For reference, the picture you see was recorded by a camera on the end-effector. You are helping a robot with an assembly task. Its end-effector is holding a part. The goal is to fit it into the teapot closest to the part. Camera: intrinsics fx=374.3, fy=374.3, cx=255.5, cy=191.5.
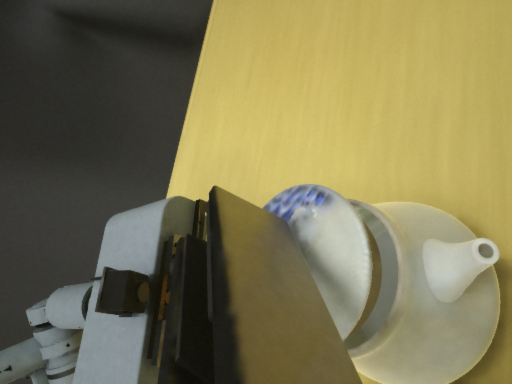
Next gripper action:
Swing the part's back end 2° toward the top of the picture and 2° away from the viewer, pivoting on its leading end. Then push it straight in.
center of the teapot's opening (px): (330, 272)
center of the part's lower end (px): (322, 271)
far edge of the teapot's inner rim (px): (281, 260)
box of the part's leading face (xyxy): [275, 206, 382, 342]
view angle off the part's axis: 38°
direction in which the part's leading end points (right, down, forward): [0.74, 0.24, 0.63]
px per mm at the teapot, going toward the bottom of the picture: 2.5
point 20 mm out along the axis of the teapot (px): (295, 264)
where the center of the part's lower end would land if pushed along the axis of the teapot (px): (328, 272)
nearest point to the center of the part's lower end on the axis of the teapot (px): (324, 271)
